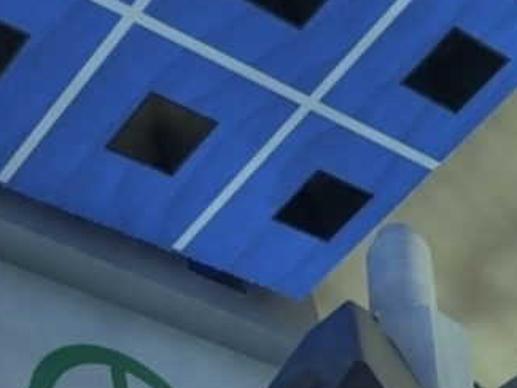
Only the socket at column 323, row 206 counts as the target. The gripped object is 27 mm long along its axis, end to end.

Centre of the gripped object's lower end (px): [396, 237]
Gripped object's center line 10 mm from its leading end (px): [402, 305]
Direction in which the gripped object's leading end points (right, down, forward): [-0.03, -0.68, 0.73]
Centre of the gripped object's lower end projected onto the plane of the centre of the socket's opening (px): [362, 140]
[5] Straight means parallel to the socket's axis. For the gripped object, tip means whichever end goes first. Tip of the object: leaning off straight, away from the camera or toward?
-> Away
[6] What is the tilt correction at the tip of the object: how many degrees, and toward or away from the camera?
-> 8.7° toward the camera
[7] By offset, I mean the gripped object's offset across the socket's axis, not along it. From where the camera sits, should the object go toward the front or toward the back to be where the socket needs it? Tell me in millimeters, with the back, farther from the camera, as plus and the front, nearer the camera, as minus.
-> +7.8 mm
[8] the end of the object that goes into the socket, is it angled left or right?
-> right
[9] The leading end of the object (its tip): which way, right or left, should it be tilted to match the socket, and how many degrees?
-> Left, 9.6°
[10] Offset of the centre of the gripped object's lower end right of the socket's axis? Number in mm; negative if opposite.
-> 6.3
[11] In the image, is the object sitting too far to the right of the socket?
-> Yes
